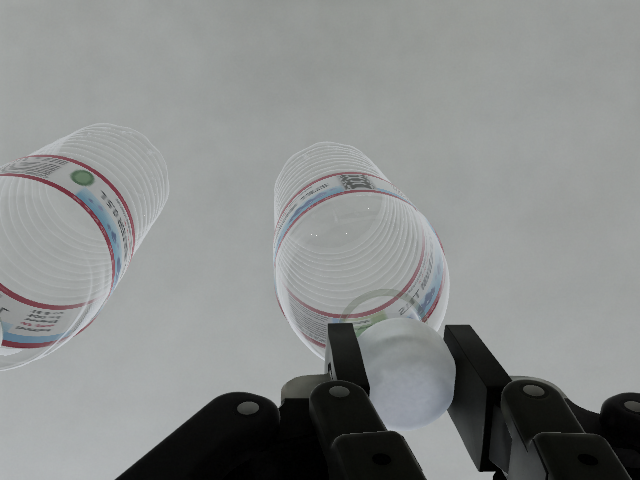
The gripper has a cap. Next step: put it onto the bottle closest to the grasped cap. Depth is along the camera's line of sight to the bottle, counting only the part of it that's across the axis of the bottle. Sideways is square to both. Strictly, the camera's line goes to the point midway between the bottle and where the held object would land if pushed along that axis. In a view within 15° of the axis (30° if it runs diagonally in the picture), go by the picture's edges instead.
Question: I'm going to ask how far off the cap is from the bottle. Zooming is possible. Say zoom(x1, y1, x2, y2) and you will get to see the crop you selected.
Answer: zoom(300, 290, 480, 470)
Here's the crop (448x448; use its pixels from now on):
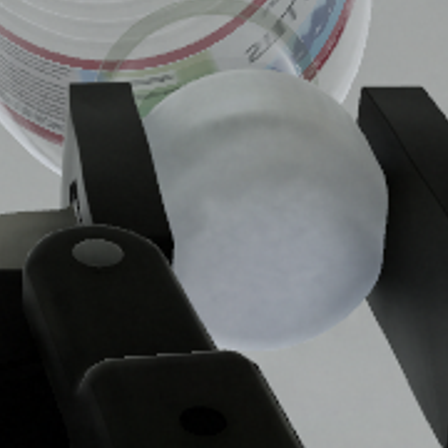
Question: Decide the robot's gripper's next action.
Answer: Swing the cap's rear end 5° further from the camera, pivoting on its leading end. Shift the cap 1.9 mm nearer to the camera. Then guide it straight on.
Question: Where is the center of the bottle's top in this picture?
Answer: (222, 147)
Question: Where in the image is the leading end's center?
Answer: (243, 188)
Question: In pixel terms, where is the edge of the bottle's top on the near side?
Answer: (188, 64)
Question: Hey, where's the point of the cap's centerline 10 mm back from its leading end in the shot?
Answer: (261, 230)
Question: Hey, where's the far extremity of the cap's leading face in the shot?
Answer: (287, 295)
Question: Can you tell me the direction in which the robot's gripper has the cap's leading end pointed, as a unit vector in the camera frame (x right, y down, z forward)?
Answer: [-0.05, -0.24, 0.97]
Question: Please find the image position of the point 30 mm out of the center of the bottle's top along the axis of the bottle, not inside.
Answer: (284, 300)
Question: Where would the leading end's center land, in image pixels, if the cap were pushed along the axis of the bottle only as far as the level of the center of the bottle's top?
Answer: (232, 159)
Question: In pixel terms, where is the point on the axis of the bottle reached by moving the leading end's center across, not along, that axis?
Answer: (234, 175)
